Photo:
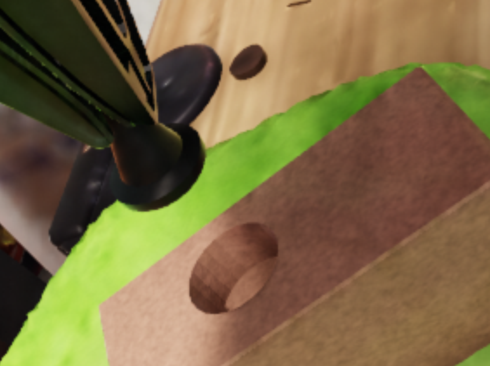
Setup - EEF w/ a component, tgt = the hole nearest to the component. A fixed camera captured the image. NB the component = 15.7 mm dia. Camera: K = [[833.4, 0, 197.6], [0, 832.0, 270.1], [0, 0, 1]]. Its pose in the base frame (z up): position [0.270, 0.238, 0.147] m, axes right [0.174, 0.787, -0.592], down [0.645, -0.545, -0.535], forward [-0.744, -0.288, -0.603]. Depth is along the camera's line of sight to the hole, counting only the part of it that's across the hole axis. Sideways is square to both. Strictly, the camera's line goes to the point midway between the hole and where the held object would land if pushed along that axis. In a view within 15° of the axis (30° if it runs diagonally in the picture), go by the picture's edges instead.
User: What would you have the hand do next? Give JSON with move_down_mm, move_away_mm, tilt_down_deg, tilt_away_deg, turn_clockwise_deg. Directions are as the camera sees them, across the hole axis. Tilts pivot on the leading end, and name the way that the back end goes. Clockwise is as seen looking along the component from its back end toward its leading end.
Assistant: {"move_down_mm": 3.1, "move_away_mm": -1.9, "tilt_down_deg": 6, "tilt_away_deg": 7, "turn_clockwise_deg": 0}
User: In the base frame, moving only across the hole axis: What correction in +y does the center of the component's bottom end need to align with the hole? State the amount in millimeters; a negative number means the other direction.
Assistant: -2.3
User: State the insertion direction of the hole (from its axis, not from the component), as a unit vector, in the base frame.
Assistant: [0.00, 0.00, -1.00]
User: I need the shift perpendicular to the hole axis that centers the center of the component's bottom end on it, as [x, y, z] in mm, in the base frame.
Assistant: [2.8, -2.3, 0.0]
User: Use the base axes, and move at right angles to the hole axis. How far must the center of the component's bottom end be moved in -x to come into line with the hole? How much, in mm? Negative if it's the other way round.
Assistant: -2.8
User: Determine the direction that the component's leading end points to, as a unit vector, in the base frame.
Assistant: [-0.08, -0.13, -0.99]
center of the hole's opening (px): (232, 267)
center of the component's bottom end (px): (163, 174)
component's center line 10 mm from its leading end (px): (128, 130)
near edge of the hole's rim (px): (257, 292)
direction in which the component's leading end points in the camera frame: [0.47, 0.55, 0.69]
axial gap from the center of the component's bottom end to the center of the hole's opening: 20.7 mm
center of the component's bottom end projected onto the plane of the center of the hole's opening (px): (239, 249)
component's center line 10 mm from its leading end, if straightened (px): (120, 132)
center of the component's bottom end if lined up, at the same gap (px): (153, 193)
